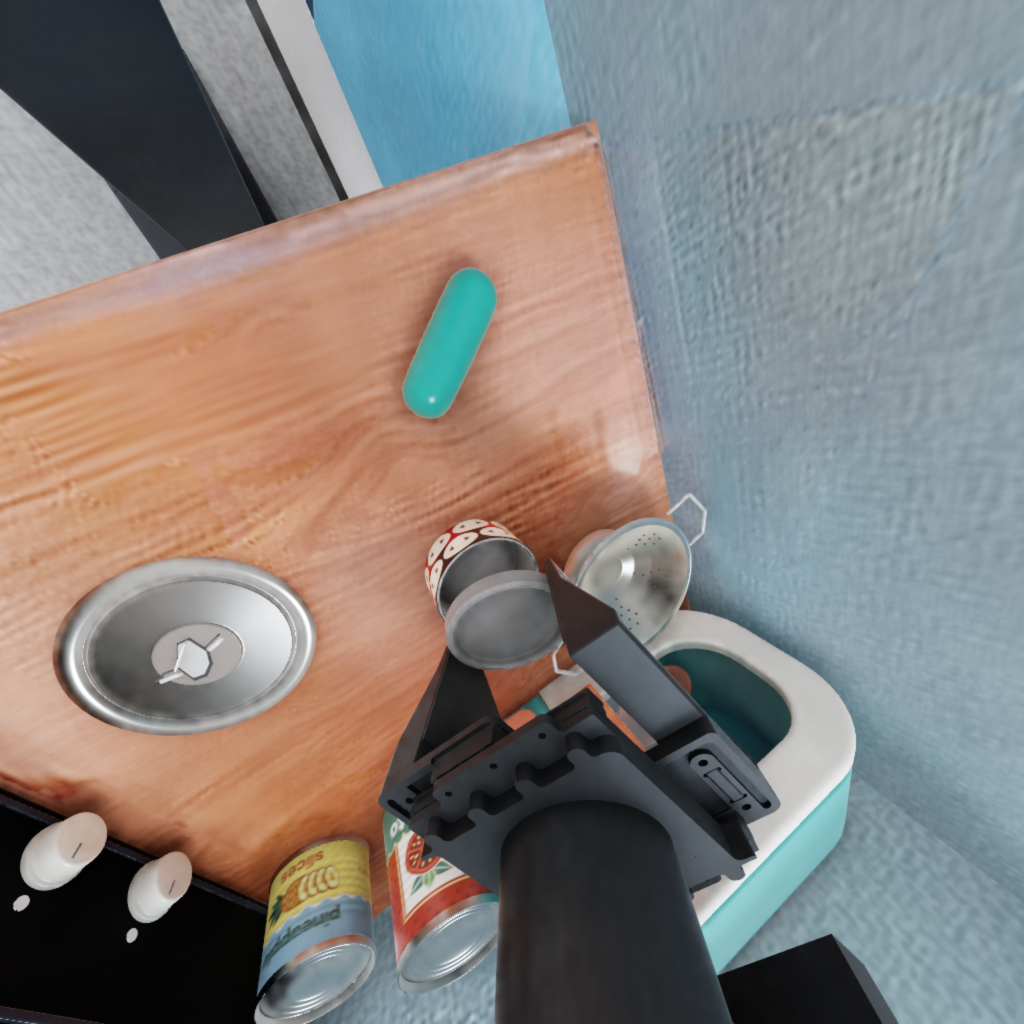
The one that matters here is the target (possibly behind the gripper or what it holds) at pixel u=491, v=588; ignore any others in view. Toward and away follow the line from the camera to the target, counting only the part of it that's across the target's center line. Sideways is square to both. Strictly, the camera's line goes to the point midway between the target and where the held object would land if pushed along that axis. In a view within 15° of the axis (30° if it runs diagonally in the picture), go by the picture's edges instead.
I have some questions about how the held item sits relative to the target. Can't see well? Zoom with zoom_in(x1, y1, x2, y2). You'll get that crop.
zoom_in(350, 480, 580, 710)
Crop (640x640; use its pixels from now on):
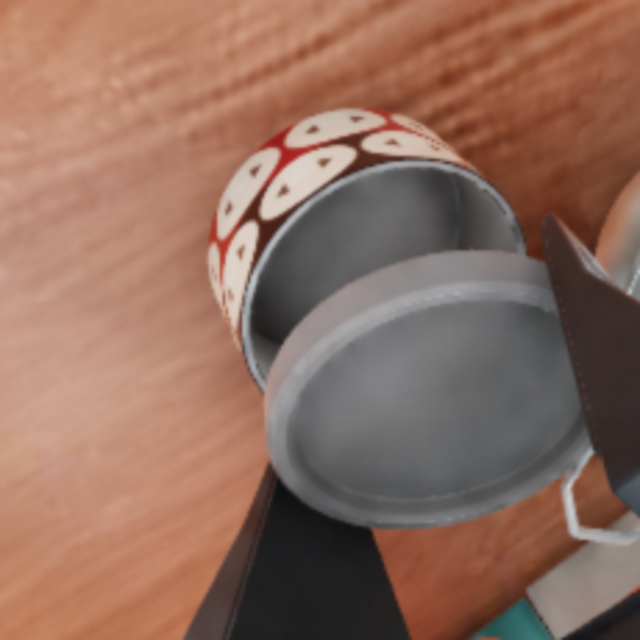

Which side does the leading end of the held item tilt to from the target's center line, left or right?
Right

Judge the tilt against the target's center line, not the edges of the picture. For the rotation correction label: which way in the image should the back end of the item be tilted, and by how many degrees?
Right, 17°

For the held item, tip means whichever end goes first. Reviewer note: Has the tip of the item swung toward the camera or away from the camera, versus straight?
The tip has swung 7° toward the camera.

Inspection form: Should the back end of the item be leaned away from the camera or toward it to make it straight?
The back end should be leaned 7° toward the camera.

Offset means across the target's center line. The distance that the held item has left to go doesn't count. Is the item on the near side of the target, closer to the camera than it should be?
No
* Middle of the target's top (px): (392, 301)
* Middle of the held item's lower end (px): (440, 380)
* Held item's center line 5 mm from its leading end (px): (446, 400)
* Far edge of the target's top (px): (461, 395)
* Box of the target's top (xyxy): [239, 156, 527, 434]
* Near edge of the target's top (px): (313, 192)
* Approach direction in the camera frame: [-0.41, -0.31, 0.86]
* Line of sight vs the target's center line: 37°
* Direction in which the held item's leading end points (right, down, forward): [-0.21, -0.54, 0.81]
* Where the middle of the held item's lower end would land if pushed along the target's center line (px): (403, 328)
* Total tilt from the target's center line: 18°
